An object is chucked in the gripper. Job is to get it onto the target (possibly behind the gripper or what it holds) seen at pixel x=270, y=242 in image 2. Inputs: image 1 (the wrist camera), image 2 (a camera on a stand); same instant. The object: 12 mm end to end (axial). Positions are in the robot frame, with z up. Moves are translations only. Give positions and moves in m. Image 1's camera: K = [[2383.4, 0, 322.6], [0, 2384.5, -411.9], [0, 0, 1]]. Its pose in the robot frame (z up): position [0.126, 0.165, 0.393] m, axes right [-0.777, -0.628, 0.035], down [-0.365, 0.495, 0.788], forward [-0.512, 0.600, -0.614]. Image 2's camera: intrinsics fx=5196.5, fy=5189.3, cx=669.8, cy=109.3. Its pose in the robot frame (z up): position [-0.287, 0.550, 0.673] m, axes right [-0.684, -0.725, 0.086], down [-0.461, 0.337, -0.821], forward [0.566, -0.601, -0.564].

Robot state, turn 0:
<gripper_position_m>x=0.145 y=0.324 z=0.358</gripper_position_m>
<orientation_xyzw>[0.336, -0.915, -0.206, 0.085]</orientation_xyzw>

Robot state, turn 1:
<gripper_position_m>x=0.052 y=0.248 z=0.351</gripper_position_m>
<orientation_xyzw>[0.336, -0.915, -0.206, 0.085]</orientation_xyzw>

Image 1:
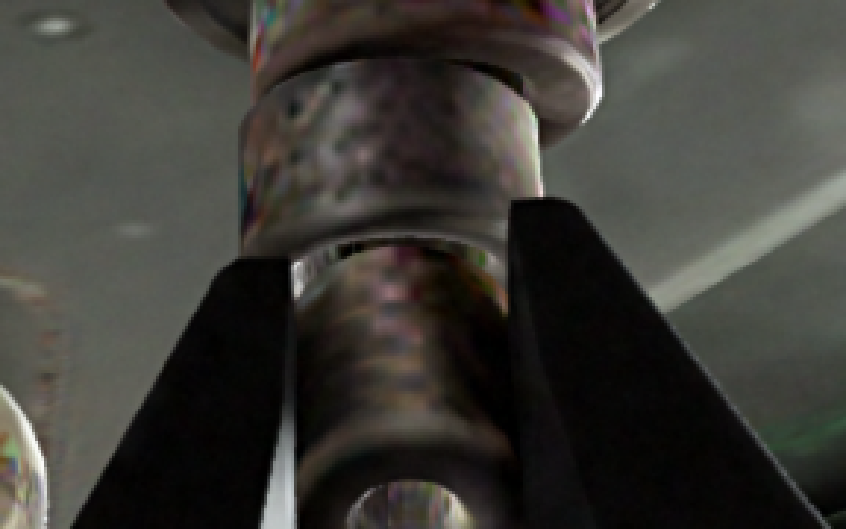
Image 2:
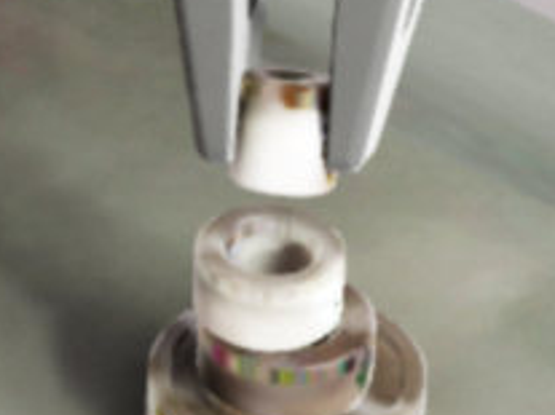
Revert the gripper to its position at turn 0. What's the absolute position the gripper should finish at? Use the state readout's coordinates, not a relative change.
x=0.145 y=0.324 z=0.358

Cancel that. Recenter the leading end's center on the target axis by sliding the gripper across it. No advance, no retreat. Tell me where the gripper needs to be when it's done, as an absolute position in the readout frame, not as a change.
x=0.049 y=0.252 z=0.351

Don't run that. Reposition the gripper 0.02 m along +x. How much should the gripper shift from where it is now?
x=0.020 y=0.000 z=0.000
